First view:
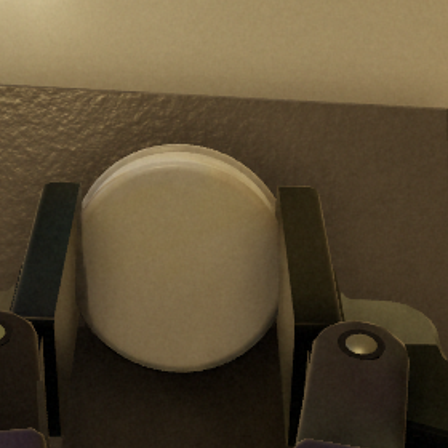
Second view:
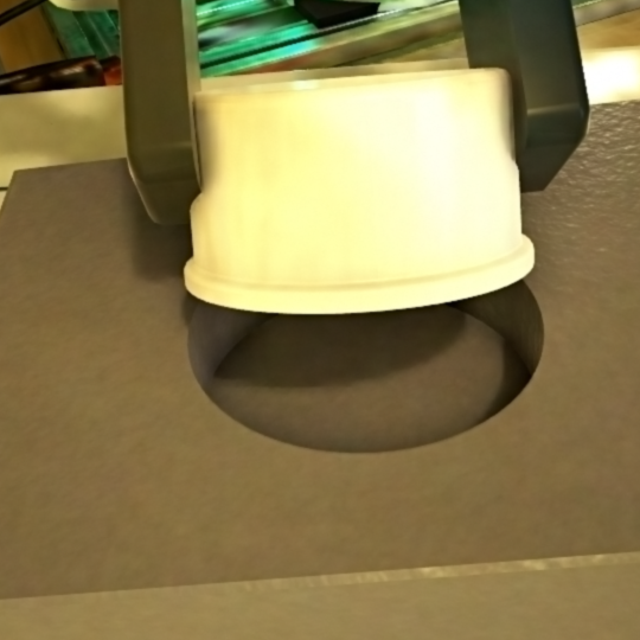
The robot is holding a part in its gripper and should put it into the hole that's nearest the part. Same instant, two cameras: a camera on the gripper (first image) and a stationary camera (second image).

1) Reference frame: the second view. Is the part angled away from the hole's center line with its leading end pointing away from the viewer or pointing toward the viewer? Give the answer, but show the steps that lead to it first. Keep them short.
If it were straight, the part would be seen about 52° from end-on
It's seen about 77° from end-on
Its upper end leans 77 - 52 = 25° away from the viewer, so its leading end points toward the viewer
=> Toward

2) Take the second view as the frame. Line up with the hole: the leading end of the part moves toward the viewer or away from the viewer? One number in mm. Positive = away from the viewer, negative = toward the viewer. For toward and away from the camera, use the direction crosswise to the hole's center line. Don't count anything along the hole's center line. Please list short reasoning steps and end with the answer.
The second view: leading end at (355, 268), hole at (360, 323)
The first view: leading end at (180, 247), hole at (178, 262)
Let g be the gap along the axis, d the offset away from the second view's camera, and s the offset to the right in the second view
s ≈ 0.0 mm
In the second view it looks 6.0 mm out along the axis: 0.75 g + 0.66 d = 6.0
In the first view it looks 2.6 mm out along the axis: 0.26 g - 0.96 d - 0.02 s = 2.6
Solving: g = 8.4 mm, d = -0.4 mm
=> 0.4
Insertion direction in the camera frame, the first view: [0.03, 0.40, 0.91]
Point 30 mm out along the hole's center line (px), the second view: (341, 92)
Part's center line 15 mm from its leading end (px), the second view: (345, 132)
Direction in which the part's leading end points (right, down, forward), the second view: [0.09, 0.98, 0.19]
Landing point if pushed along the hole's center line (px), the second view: (360, 325)
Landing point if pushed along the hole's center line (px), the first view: (179, 260)
